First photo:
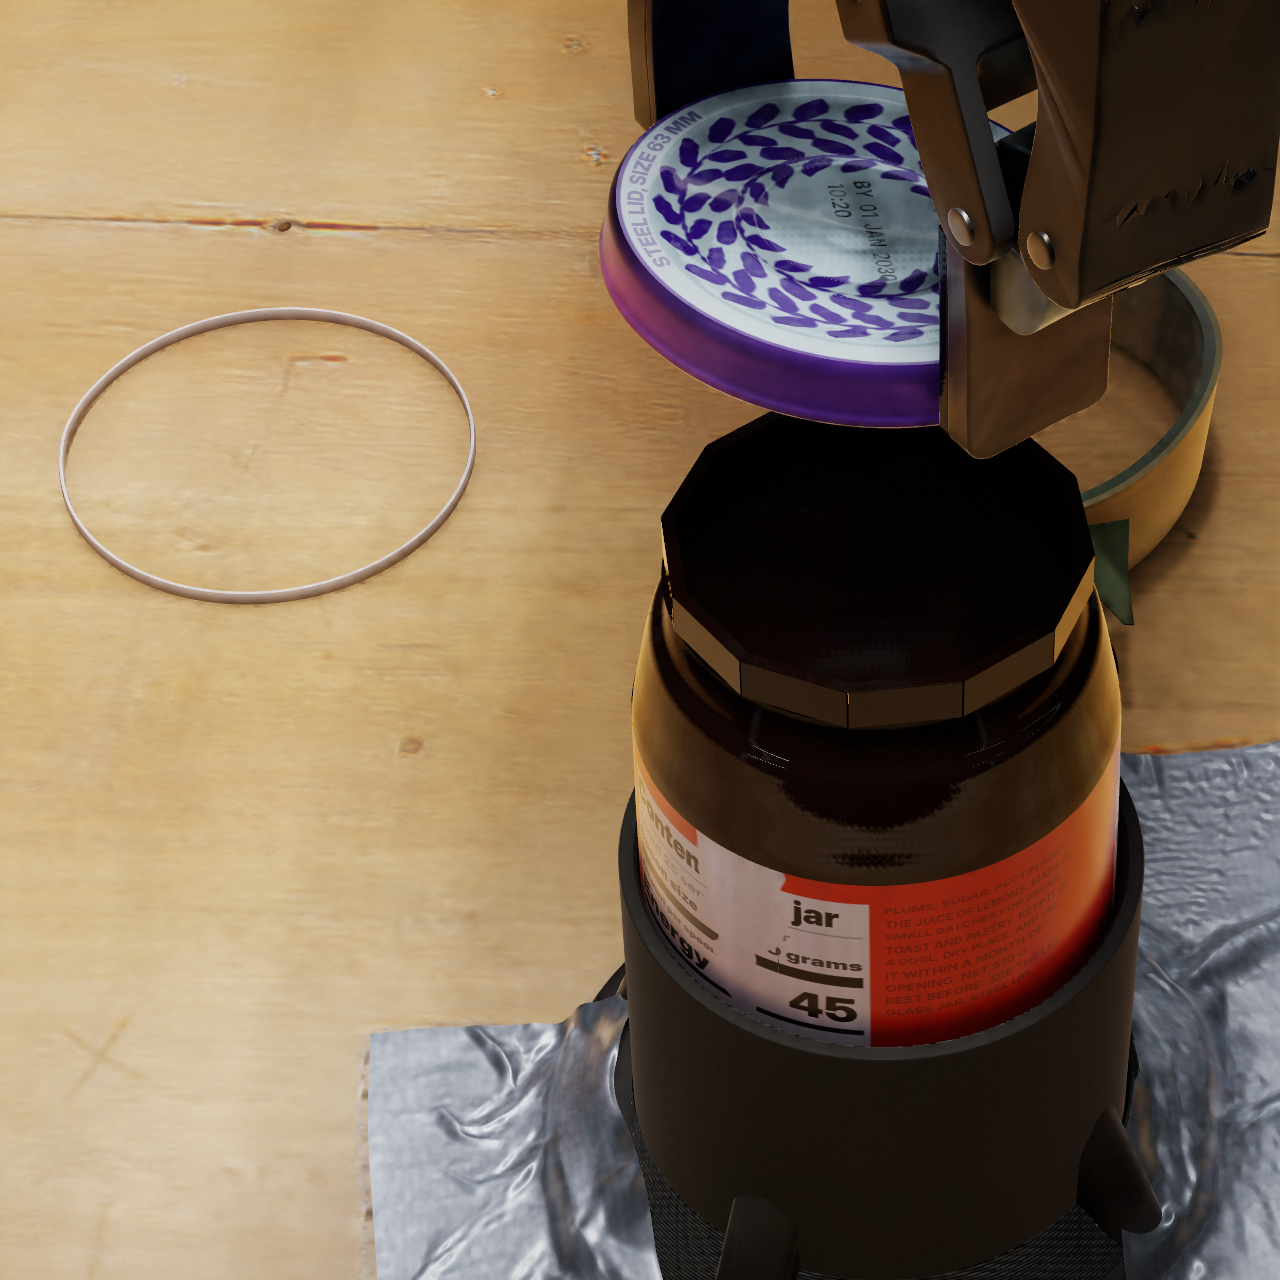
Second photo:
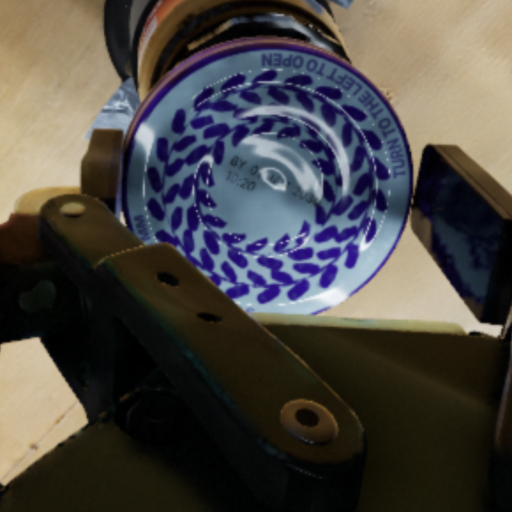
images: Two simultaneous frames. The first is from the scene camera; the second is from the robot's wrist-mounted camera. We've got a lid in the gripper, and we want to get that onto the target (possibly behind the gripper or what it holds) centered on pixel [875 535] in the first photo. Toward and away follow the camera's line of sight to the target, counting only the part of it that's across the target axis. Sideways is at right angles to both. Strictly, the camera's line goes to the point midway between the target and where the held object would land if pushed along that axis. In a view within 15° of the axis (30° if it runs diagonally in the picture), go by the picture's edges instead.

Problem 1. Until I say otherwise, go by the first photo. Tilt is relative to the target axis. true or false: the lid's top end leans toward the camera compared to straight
false
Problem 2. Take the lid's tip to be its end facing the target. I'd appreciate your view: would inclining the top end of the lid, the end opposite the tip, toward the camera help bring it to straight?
Yes
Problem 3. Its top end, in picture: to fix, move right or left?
left
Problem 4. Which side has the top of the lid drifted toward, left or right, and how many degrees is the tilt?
Right, 8°
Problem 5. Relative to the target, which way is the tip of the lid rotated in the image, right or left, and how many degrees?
Left, 8 degrees
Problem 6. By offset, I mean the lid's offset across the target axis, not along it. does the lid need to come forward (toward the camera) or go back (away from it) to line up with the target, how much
forward, 6.8 mm
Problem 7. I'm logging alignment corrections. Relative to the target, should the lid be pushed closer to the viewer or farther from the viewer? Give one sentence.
It should be pushed closer to the viewer.
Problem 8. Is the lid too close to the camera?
No.
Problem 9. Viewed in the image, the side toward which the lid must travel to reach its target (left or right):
Right
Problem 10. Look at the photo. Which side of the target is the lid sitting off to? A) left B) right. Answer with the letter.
A
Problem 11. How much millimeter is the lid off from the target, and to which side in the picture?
3.5 mm to the left
